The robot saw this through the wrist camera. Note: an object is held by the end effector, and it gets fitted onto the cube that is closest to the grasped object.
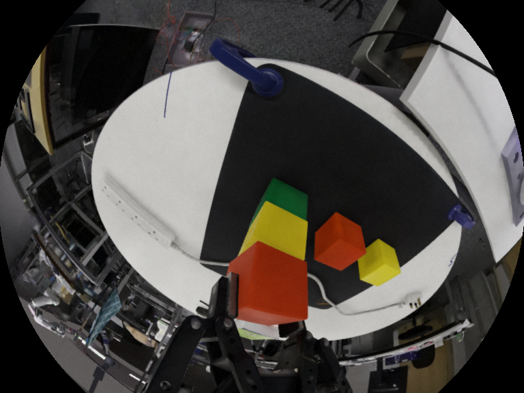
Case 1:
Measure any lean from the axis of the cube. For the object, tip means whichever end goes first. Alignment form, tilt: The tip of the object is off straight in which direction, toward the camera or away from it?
The tip is off straight by 4° toward the camera.

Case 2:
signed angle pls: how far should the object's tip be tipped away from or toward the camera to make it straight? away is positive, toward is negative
+4°

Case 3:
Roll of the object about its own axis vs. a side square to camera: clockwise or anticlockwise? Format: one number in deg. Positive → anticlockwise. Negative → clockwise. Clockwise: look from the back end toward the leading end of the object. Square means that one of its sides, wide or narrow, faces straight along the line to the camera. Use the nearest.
-32
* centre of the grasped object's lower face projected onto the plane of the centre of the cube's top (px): (267, 258)
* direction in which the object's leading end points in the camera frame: [0.11, -0.65, 0.75]
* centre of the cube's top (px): (267, 262)
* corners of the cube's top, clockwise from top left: (252, 236), (305, 260), (278, 281), (234, 262)

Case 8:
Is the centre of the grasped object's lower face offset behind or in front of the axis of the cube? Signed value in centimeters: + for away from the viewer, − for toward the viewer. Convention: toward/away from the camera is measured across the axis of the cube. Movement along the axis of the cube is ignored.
-0.68

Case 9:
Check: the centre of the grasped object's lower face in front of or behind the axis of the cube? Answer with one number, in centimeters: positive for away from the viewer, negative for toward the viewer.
-0.68

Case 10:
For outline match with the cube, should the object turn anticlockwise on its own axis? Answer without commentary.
yes

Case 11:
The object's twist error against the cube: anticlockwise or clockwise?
The twist error is clockwise.

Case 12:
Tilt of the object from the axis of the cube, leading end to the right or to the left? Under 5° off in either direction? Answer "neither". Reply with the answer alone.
left
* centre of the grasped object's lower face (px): (266, 262)
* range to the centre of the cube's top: 16.8 cm
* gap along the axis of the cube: 0.45 cm
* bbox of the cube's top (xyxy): [234, 236, 305, 281]
